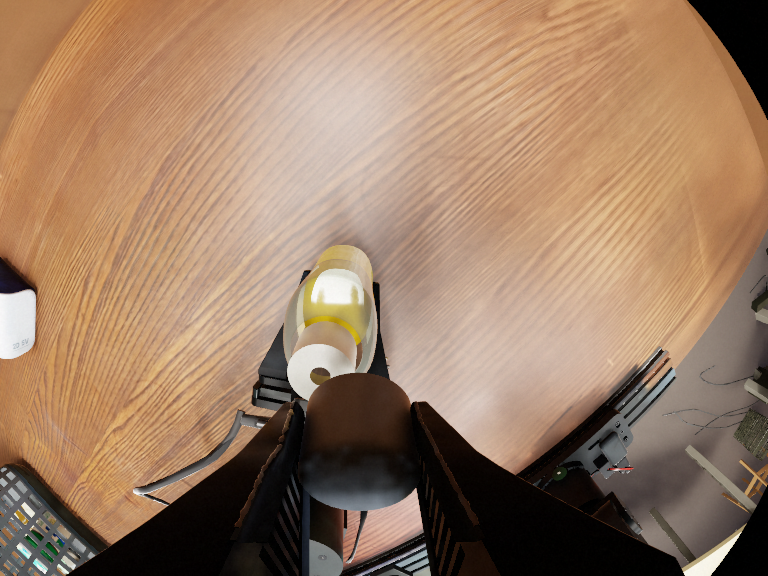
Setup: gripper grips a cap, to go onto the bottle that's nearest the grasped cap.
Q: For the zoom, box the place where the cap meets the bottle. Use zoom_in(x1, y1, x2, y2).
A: zoom_in(250, 290, 500, 540)
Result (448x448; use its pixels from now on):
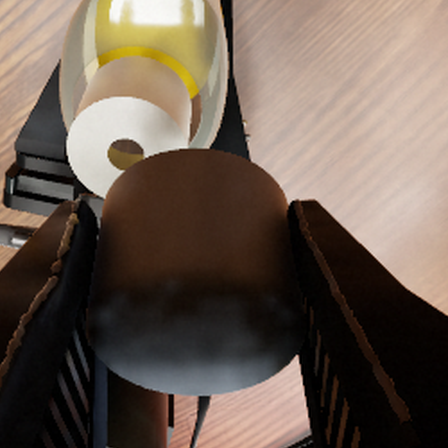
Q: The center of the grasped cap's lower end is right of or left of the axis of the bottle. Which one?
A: Right
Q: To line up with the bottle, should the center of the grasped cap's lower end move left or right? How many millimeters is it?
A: Left, 14.8 mm
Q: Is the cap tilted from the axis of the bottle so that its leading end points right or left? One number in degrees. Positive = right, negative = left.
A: -1.2
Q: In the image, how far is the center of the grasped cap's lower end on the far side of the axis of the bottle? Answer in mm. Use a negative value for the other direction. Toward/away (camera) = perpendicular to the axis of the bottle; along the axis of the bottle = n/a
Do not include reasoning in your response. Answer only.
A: -4.0
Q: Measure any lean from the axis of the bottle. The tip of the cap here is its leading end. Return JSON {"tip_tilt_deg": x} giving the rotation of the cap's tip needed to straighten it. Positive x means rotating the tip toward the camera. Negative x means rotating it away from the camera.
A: {"tip_tilt_deg": -8.4}
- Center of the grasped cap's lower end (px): [196, 222]
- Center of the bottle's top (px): [125, 154]
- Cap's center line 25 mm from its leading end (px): [195, 338]
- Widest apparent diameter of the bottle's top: 122 px
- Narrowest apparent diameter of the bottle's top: 105 px
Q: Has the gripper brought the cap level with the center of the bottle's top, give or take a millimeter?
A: No
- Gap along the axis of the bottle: 28.0 mm
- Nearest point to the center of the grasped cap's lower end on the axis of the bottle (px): [108, 229]
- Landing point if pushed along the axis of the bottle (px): [197, 147]
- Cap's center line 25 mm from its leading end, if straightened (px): [195, 321]
